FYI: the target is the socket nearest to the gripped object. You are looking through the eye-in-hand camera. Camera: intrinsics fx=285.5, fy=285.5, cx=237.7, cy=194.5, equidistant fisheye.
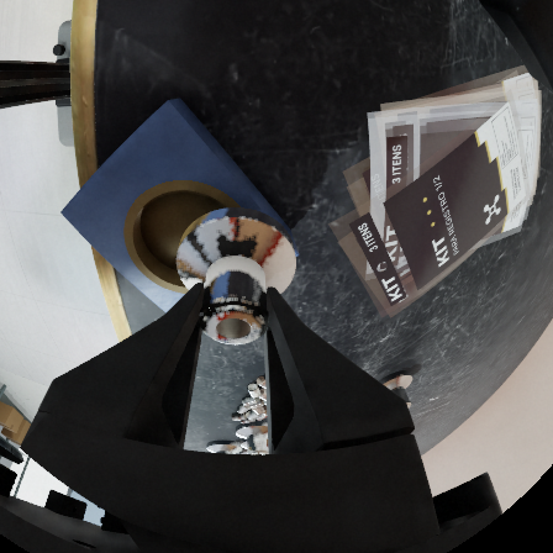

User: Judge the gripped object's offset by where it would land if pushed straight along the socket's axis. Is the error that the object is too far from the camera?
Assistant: No
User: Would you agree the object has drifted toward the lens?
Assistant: Yes
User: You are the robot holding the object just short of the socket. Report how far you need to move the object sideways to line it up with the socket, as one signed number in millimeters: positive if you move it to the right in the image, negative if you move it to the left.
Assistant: -26.3 mm
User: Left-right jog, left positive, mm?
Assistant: 26.3 mm
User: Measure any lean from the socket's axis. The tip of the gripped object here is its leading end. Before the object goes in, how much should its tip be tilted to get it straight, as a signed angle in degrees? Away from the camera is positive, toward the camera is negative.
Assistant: +5°
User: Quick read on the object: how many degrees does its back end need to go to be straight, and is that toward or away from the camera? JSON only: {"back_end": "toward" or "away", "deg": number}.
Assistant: {"back_end": "toward", "deg": 5}
